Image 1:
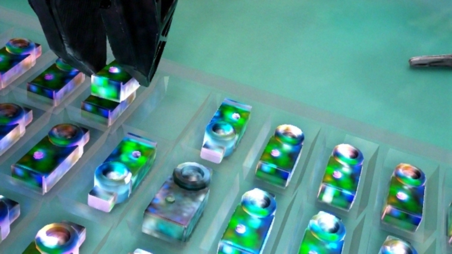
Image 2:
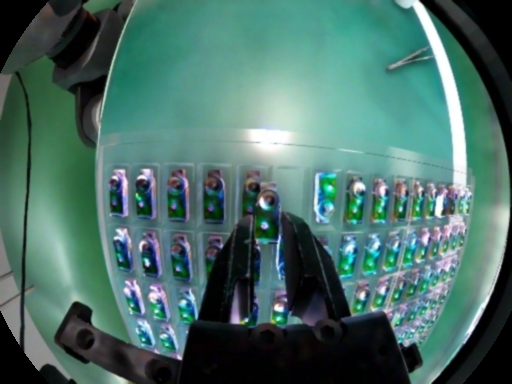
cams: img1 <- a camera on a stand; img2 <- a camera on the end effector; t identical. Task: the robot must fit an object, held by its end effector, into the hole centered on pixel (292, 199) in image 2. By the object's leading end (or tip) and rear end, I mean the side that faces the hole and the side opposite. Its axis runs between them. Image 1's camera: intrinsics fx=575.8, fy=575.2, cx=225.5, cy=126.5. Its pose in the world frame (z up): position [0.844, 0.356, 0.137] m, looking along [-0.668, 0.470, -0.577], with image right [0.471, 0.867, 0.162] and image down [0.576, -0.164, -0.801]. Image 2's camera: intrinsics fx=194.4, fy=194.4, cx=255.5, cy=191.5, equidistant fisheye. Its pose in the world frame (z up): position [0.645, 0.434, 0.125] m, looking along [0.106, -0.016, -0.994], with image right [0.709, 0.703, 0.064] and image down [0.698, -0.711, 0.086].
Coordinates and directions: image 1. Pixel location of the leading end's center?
(126, 81)
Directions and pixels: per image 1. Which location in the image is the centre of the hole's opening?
(169, 105)
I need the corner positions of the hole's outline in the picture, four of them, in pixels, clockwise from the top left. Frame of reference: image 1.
(165, 74), (212, 90), (174, 141), (120, 123)
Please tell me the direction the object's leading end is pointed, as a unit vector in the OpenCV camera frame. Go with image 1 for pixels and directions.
[-0.13, 0.85, 0.50]
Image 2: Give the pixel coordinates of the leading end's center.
(267, 211)
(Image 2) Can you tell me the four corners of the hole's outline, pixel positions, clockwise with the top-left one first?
(276, 165), (310, 167), (306, 231), (273, 231)
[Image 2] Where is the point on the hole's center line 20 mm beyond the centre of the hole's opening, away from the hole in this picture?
(302, 204)
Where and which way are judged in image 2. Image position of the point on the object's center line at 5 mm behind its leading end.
(267, 212)
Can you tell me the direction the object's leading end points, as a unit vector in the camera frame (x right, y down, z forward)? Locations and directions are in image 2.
[0.00, -0.01, 1.00]
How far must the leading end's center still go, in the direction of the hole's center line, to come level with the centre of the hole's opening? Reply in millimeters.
8.7 mm
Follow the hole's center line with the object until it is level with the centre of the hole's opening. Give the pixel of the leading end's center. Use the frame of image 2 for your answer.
(265, 209)
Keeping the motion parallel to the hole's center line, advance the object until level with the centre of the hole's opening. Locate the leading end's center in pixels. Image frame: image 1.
(124, 100)
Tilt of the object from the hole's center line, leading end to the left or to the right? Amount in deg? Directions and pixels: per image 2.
right, 3 deg
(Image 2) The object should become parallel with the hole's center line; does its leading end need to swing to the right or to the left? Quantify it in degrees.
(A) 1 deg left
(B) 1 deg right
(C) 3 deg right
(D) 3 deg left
D
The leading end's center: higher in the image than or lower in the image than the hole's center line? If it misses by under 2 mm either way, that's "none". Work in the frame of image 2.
lower
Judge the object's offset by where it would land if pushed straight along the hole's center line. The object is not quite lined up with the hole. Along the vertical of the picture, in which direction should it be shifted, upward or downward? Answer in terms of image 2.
Upward
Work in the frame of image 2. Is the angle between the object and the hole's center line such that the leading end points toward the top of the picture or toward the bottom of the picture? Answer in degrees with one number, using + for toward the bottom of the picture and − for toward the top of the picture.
4
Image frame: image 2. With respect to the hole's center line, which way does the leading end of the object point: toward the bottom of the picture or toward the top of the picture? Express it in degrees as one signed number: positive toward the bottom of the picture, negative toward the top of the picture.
4
